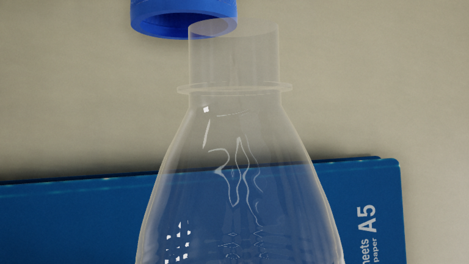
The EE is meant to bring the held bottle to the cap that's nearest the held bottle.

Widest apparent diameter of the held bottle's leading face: 90 px
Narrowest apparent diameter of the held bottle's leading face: 20 px
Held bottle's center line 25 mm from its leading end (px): [235, 118]
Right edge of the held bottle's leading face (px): [278, 27]
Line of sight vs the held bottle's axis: 78°
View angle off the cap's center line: 74°
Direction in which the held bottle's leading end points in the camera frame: [-0.02, -1.00, -0.01]
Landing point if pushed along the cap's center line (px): [233, 16]
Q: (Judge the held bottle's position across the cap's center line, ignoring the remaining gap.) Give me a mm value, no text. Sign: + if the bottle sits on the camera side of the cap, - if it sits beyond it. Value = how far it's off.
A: 9.2
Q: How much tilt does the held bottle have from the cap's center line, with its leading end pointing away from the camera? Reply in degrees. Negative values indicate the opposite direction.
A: -3
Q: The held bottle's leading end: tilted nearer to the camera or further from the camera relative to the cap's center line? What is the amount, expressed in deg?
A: 3° nearer
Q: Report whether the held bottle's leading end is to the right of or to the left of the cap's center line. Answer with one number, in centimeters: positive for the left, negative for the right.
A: -1.40
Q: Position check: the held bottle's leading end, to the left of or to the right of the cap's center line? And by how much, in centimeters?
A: 1.40 cm right
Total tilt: 3°
